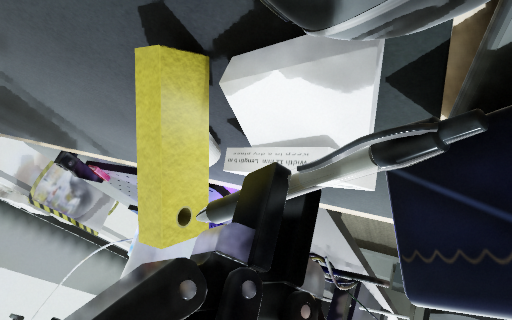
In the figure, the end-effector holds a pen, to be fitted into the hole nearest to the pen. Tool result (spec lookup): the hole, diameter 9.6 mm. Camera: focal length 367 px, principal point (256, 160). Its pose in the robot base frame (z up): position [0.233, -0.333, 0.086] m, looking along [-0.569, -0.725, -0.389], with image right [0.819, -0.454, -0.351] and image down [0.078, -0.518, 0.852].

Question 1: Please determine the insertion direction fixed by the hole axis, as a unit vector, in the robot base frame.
[-1.00, 0.00, 0.00]

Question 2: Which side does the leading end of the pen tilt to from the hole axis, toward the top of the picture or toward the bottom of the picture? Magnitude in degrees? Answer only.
14 degrees down

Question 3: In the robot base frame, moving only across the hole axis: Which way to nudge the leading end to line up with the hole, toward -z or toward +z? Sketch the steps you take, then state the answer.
Move toward the bottom of the picture ≈ 1.3 mm, along [0.00, -0.26, 0.97]
Move away from the viewer ≈ -3.7 mm, along [0.00, -0.97, -0.26]
z: 1.3 × 0.97 + -3.7 × -0.26 = 2.2 mm
So: +z

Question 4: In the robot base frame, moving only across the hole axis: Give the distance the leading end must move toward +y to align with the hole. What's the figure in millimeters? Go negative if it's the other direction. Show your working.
Move toward the bottom of the picture ≈ 1.3 mm, along [0.00, -0.26, 0.97]
Move away from the viewer ≈ -3.7 mm, along [0.00, -0.97, -0.26]
y: 1.3 × -0.26 + -3.7 × -0.97 = 3.3 mm
So: 3.3

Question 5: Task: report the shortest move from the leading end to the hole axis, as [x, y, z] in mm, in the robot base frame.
[0.0, 3.2, 2.2]

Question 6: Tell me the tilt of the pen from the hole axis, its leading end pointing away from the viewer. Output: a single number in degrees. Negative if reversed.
23

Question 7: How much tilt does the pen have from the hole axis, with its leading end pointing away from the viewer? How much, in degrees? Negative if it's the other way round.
23

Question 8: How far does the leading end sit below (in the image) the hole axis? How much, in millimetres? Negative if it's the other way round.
-1.3

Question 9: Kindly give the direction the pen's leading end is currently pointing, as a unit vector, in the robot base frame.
[-0.89, -0.44, 0.14]

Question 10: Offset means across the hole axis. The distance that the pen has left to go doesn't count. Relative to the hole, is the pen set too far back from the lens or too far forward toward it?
Too far back from the lens, 3.7 mm.

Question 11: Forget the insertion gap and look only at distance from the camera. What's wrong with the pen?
Too far from the camera.

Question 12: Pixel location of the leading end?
(199, 217)

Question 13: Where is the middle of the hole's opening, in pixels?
(184, 216)

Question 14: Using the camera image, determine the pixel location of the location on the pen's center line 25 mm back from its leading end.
(223, 209)

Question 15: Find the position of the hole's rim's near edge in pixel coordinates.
(177, 215)

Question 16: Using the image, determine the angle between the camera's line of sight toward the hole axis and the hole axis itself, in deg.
46

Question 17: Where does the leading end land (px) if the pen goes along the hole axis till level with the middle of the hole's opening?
(189, 215)

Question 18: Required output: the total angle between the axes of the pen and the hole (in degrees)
27
